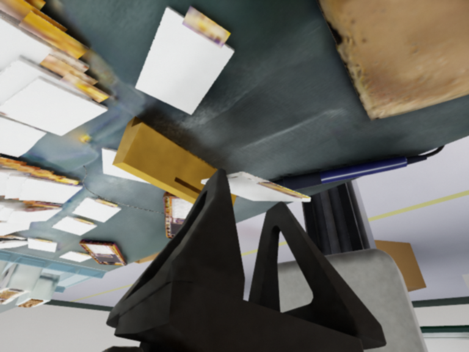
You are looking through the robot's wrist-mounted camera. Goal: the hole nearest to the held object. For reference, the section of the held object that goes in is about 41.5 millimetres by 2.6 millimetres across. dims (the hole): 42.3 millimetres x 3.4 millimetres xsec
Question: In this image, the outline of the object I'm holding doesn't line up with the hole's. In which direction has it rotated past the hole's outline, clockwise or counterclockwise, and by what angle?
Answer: Counterclockwise, 6°.

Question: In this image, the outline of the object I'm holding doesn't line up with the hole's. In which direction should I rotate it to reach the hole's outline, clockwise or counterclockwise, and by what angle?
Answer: Clockwise, 6°.

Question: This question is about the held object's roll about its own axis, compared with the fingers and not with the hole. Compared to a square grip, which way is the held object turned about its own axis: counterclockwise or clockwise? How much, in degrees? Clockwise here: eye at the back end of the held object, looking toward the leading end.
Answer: counterclockwise, 8°

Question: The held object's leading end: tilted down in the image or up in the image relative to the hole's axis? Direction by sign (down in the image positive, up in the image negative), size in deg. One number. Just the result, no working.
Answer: 1

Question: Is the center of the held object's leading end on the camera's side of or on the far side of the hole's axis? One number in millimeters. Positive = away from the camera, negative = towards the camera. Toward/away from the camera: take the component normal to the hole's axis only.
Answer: 0

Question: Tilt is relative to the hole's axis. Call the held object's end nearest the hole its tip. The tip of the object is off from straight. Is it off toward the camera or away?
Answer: away

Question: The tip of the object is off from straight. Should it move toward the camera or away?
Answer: toward

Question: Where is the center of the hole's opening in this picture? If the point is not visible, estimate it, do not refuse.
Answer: (196, 190)

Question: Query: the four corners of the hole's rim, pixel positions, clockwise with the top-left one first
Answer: (175, 176), (216, 198), (214, 202), (174, 180)

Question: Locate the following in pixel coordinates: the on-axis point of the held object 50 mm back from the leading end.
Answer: (270, 189)

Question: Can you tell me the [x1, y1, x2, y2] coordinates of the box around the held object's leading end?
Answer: [200, 179, 253, 200]

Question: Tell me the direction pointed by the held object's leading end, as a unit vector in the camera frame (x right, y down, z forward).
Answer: [-0.44, 0.06, 0.89]

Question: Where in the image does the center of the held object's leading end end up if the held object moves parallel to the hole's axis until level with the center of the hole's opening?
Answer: (196, 190)
